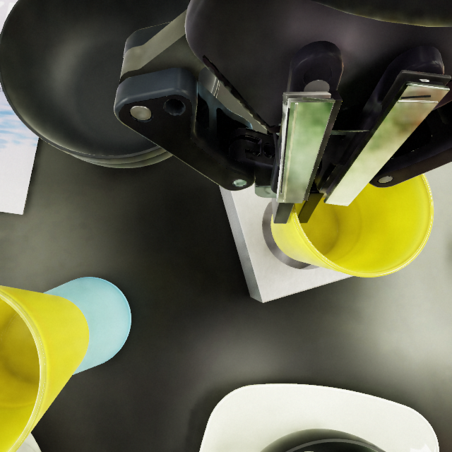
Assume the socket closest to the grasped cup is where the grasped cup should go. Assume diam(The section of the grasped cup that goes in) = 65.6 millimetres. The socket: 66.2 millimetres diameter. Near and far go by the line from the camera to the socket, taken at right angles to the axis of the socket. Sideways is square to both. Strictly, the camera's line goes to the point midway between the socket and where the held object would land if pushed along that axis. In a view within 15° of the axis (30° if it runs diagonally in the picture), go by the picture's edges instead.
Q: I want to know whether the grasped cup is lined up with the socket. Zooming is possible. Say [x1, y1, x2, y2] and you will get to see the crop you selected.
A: [230, 160, 400, 330]
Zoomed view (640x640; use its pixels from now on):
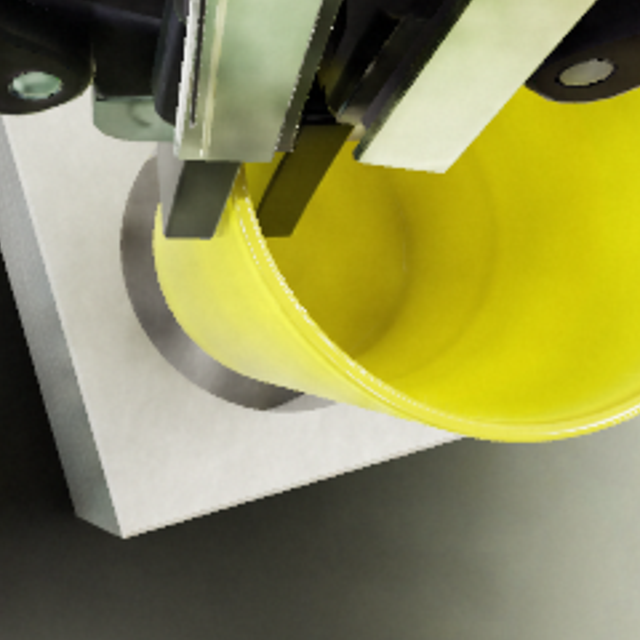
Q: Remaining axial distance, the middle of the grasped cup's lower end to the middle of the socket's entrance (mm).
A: 2 mm
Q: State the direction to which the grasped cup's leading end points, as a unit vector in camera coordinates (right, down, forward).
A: [-0.12, 0.17, 0.98]
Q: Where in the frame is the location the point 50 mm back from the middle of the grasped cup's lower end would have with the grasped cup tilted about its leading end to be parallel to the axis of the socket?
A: (381, 204)
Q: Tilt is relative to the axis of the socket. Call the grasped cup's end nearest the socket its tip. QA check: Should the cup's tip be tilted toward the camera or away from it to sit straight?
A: The tip should be tilted 3° away from the camera.
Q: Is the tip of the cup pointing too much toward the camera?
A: Yes
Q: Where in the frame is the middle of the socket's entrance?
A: (280, 250)
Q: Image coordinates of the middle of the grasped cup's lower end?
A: (283, 249)
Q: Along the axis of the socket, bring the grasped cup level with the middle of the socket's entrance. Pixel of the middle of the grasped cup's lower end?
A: (280, 250)
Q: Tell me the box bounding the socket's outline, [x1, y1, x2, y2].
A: [120, 93, 436, 412]
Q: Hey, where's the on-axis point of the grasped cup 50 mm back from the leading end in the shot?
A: (395, 198)
